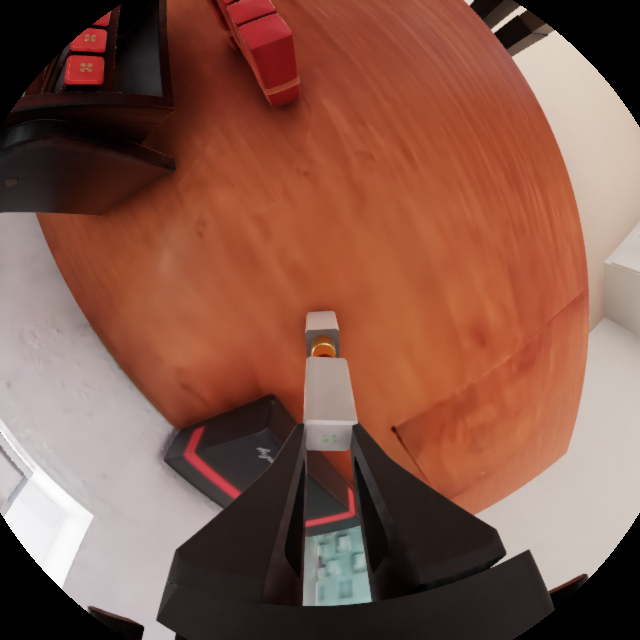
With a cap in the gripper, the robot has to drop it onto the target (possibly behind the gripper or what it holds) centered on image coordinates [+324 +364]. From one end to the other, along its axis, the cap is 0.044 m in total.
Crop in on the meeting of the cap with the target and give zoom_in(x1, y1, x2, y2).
zoom_in(290, 330, 400, 440)
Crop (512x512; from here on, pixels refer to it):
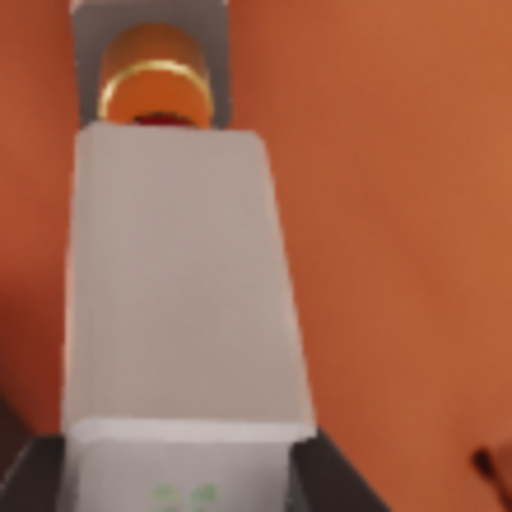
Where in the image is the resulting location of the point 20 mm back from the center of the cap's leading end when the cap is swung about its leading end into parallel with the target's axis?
x=171, y=306
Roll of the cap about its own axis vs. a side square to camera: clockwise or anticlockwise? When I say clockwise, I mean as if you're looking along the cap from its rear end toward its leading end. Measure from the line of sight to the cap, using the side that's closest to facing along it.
clockwise
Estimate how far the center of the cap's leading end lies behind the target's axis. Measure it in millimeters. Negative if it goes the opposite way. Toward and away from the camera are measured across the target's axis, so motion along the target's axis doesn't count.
2
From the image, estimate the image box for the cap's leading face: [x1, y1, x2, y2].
[66, 121, 267, 271]
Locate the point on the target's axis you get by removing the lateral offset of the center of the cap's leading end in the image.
x=161, y=183
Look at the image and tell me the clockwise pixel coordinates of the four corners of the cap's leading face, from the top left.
x=78, y=121, x=267, y=132, x=240, y=271, x=66, y=262
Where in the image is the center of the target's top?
x=160, y=159
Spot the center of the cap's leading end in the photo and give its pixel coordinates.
x=163, y=200
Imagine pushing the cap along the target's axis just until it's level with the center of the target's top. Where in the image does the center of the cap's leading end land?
x=161, y=175
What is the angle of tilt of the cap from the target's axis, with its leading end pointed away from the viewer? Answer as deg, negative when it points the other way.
-6
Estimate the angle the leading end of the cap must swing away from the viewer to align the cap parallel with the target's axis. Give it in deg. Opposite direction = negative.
6
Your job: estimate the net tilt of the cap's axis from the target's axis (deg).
6
